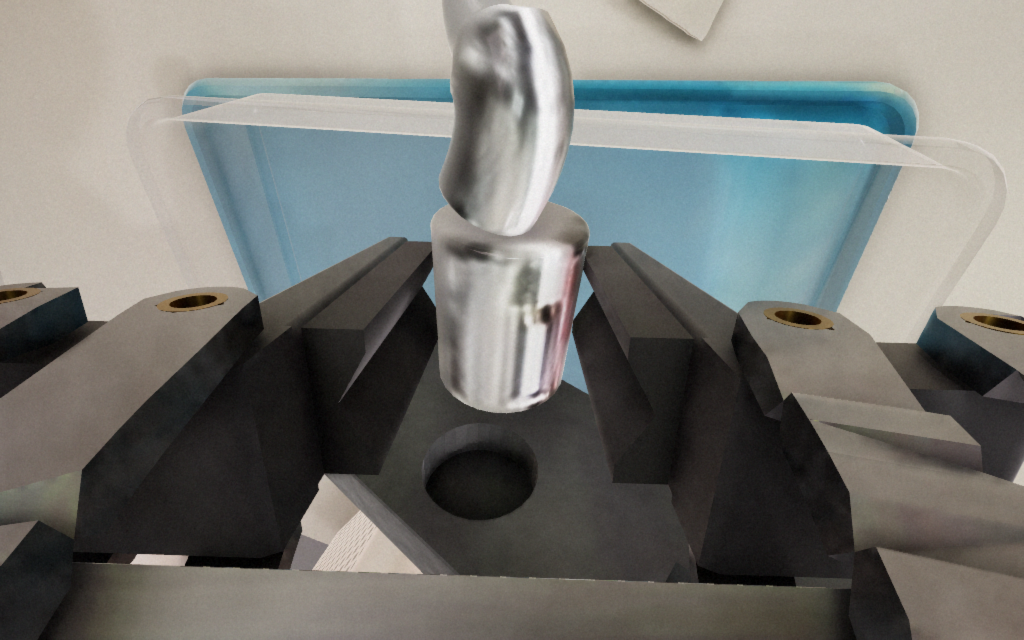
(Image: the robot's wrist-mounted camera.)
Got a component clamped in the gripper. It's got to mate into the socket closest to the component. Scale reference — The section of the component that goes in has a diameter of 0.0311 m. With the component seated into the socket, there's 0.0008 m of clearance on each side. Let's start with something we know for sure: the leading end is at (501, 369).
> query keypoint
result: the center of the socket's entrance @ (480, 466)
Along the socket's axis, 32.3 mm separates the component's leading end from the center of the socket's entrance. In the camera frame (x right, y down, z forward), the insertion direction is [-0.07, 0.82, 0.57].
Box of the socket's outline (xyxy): [421, 423, 538, 520]
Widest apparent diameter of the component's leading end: 123 px
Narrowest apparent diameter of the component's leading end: 82 px
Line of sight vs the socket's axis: 37°
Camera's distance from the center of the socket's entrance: 13.6 cm
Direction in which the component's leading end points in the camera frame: [-0.06, 0.82, 0.57]
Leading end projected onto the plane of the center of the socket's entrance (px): (495, 452)
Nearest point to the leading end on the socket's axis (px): (484, 382)
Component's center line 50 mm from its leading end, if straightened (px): (514, 171)
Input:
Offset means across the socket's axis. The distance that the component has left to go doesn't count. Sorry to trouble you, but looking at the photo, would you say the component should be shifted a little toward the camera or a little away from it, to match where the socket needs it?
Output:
toward
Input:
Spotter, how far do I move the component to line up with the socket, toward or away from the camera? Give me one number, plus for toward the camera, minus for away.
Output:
+5.3 mm
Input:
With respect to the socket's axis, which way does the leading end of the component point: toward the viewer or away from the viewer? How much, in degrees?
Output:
Away, 1°
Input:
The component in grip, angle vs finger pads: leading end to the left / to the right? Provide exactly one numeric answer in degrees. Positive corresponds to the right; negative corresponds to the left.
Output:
-3
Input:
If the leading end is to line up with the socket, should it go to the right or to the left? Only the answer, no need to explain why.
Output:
Left
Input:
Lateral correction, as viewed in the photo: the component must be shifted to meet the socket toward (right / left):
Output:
Left
